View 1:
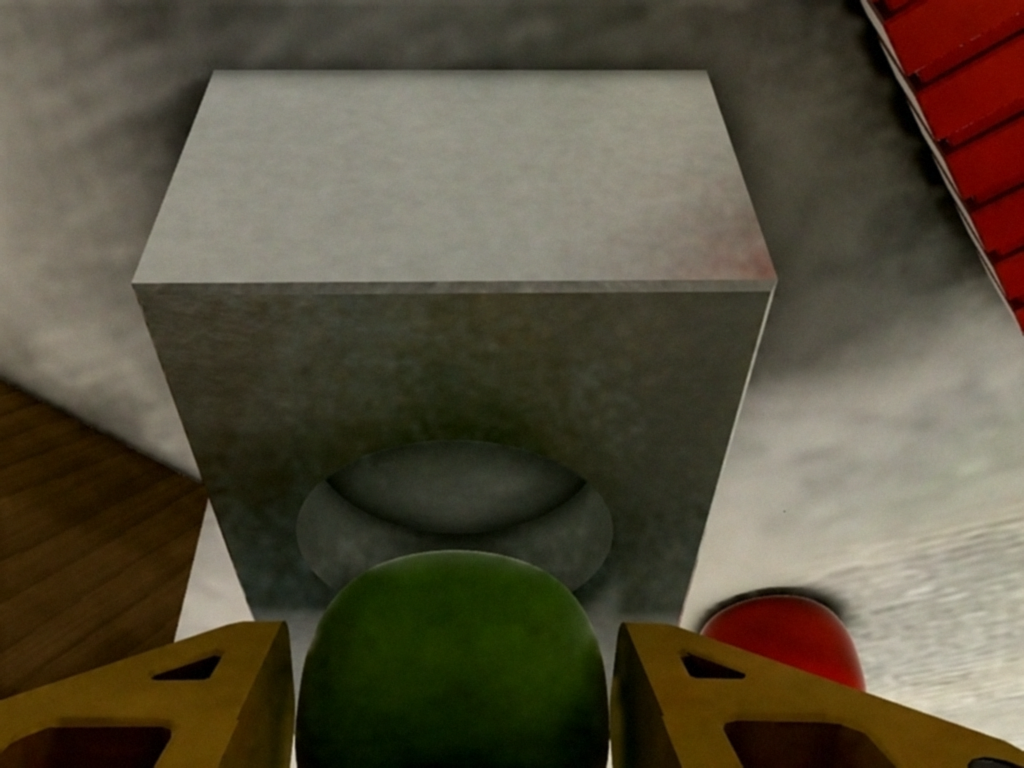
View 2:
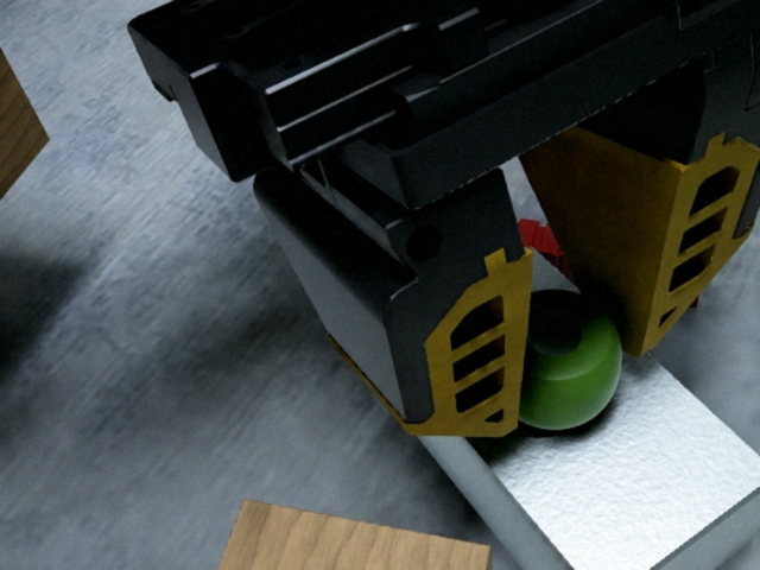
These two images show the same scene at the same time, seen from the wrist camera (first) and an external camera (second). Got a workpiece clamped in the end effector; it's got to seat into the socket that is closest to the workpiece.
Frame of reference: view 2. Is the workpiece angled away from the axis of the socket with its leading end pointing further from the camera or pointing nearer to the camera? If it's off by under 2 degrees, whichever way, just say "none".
none
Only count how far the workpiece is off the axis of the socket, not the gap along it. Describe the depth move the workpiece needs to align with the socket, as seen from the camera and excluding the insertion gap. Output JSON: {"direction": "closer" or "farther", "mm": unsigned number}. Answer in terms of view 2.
{"direction": "farther", "mm": 4}
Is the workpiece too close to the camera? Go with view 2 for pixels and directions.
Yes.
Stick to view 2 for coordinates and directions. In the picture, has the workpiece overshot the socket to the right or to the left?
It has overshot to the right.
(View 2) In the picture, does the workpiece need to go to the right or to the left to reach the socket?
It needs to go to the left.
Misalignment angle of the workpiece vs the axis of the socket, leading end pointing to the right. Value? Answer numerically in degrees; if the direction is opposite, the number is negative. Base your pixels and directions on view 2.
-1
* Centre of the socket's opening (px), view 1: [455, 541]
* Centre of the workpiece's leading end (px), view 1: [456, 612]
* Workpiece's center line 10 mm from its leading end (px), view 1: [454, 708]
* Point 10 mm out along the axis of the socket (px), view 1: [454, 632]
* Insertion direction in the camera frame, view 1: [-0.03, -0.72, 0.69]
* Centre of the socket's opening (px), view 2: [536, 378]
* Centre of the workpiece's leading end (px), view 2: [551, 382]
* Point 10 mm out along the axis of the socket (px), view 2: [536, 353]
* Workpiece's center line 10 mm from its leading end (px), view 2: [552, 358]
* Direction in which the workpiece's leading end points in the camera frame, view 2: [0.12, 0.61, 0.78]
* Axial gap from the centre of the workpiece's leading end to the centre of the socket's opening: 0.5 cm
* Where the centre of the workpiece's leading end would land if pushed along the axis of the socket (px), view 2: [551, 394]
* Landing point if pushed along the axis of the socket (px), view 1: [457, 571]
